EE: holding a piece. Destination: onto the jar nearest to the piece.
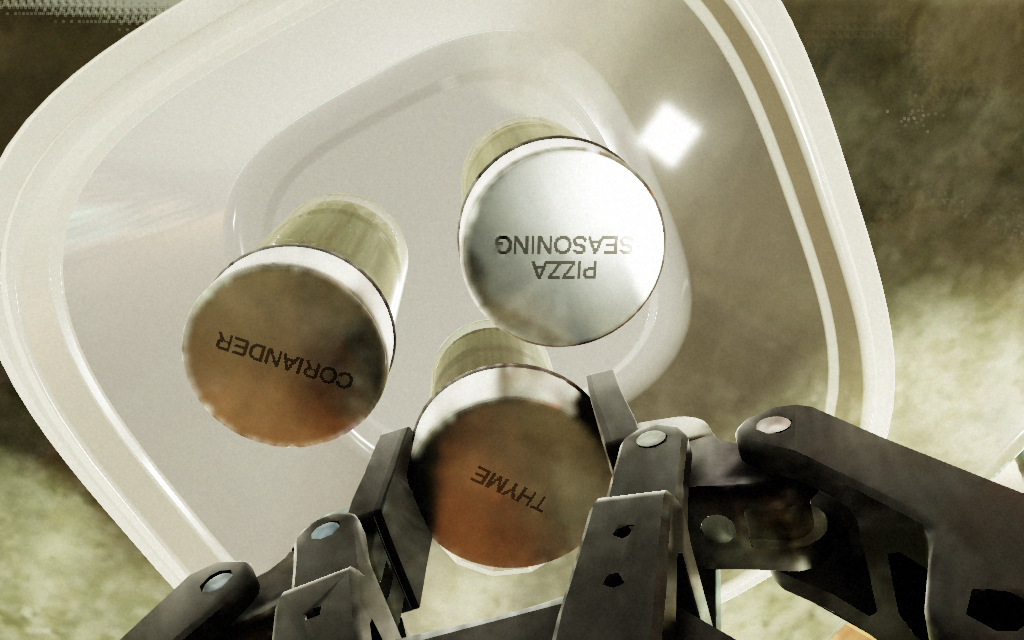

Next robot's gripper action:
Swing the piece's tail end 4° right and 2° toward the camera, pivoting on its leading end. Shift the piece 2.7 mm left and 20.6 mm away from the camera. Then slide it straight on.
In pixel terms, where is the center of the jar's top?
(506,513)
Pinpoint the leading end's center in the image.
(510,450)
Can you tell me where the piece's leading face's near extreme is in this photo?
(499,362)
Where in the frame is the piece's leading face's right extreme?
(608,442)
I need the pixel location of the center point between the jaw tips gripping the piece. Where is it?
(506,438)
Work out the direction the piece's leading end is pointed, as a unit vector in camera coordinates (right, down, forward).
[-0.01, -0.39, 0.92]
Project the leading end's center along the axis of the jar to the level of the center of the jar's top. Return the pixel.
(508,438)
